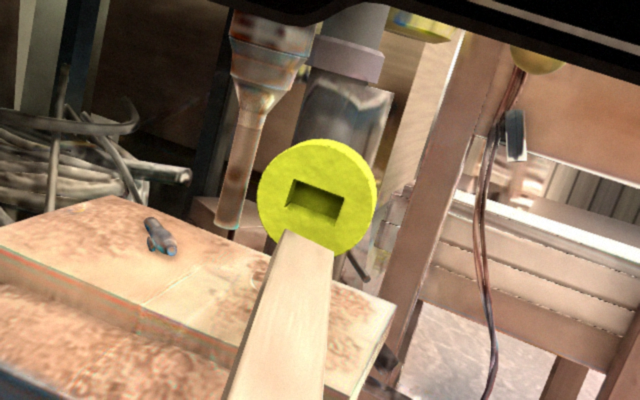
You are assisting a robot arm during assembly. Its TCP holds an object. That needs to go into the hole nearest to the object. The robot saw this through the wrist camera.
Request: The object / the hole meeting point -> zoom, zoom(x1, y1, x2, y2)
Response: zoom(160, 110, 420, 370)
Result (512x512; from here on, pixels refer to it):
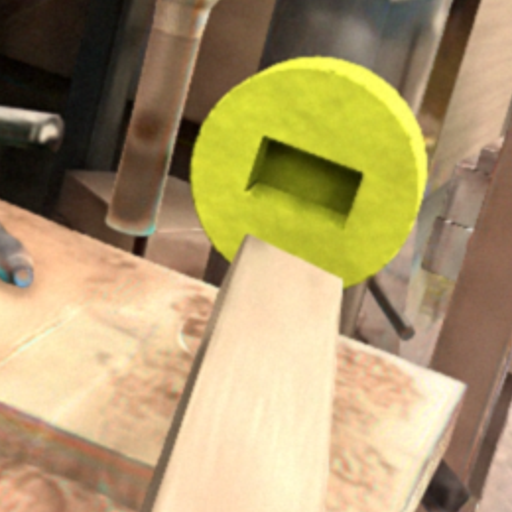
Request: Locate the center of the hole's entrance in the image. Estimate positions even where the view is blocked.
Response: (303, 183)
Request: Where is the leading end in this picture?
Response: (282, 280)
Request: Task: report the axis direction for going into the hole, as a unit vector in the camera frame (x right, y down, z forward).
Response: [0.16, -0.20, 0.97]
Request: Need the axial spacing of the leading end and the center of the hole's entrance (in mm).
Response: 34.3
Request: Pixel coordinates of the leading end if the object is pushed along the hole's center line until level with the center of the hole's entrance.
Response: (305, 245)
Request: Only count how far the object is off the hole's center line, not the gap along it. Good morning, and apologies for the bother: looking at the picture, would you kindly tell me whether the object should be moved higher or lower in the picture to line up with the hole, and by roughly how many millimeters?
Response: Higher, by 18.4 mm
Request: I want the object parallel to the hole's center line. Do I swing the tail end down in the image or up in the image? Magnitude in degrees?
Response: 4° up
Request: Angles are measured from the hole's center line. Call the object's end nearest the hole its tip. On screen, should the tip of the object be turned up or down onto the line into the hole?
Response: down
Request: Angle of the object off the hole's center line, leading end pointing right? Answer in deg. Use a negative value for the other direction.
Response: -6
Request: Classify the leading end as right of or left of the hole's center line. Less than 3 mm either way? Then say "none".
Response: none
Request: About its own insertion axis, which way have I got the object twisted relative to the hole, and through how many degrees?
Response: Clockwise, through 7 degrees.
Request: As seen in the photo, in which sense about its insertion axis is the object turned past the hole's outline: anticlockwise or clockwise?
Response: clockwise
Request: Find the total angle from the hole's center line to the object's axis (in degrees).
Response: 8
